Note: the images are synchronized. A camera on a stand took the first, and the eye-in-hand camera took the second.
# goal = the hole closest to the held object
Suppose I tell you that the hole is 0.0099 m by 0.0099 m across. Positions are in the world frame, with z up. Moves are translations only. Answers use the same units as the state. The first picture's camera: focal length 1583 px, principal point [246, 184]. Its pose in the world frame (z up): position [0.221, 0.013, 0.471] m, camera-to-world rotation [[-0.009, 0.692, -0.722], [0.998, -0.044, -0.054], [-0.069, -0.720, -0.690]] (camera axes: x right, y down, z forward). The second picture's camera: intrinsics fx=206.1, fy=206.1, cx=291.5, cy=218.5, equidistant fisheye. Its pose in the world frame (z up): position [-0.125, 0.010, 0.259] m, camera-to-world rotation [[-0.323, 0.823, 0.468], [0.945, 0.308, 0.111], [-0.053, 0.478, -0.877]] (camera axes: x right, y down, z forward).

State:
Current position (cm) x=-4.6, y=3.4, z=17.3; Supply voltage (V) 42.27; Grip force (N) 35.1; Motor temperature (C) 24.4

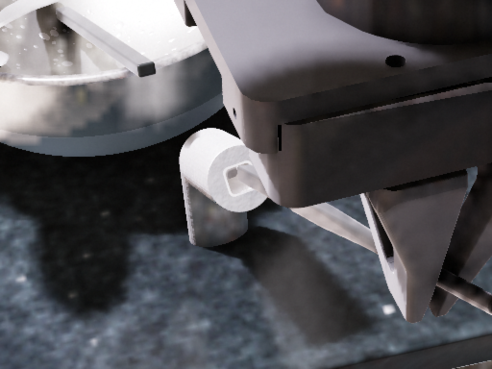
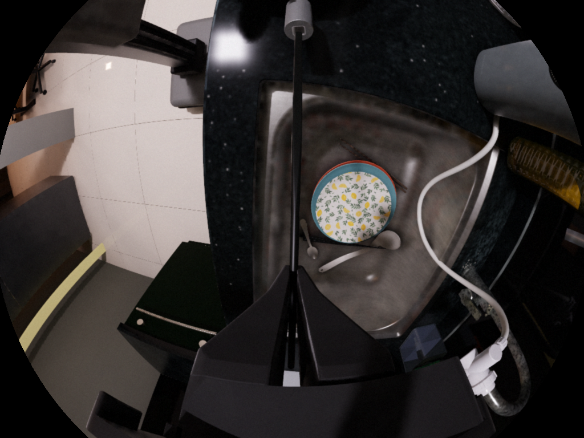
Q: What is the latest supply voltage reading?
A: 42.27 V

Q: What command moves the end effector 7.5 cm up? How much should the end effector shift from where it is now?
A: x=0.0, y=0.0, z=7.5
